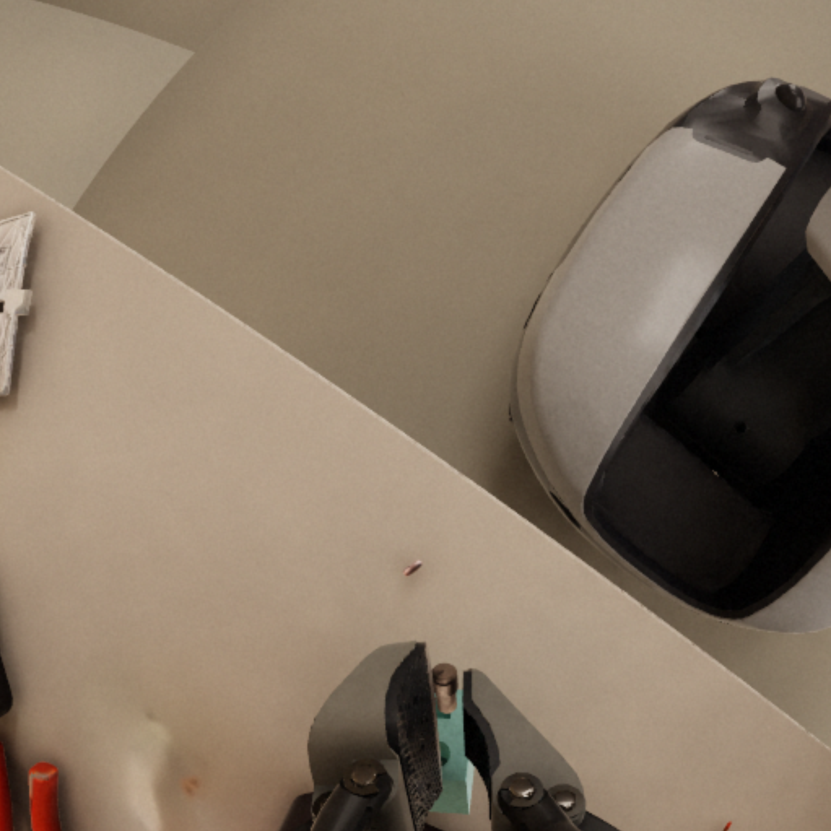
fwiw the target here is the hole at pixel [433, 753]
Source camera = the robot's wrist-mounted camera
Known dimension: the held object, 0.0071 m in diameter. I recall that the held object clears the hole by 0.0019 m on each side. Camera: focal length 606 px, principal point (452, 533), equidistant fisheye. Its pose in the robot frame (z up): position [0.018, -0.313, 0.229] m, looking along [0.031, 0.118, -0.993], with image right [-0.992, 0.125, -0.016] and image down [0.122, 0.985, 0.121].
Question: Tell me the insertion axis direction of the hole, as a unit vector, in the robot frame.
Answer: [0.05, 0.87, -0.49]
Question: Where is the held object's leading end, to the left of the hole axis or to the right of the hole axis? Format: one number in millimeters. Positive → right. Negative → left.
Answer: +6
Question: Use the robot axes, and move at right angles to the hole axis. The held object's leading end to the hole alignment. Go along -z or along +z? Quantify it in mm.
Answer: +z, 2 mm
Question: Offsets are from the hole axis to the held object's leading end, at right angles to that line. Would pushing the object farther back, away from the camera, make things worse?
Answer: Yes
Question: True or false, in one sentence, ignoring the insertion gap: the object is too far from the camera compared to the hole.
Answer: True, it is too far from the camera.
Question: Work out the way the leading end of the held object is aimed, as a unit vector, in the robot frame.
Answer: [0.07, 0.88, -0.47]
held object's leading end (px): (447, 707)
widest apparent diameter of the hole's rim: 34 px
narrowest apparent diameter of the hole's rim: 28 px
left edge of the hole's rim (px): (415, 756)
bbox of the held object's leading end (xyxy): [437, 699, 456, 714]
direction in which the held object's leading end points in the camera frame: [0.05, 0.82, 0.57]
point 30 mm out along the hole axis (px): (424, 696)
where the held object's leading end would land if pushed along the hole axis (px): (451, 746)
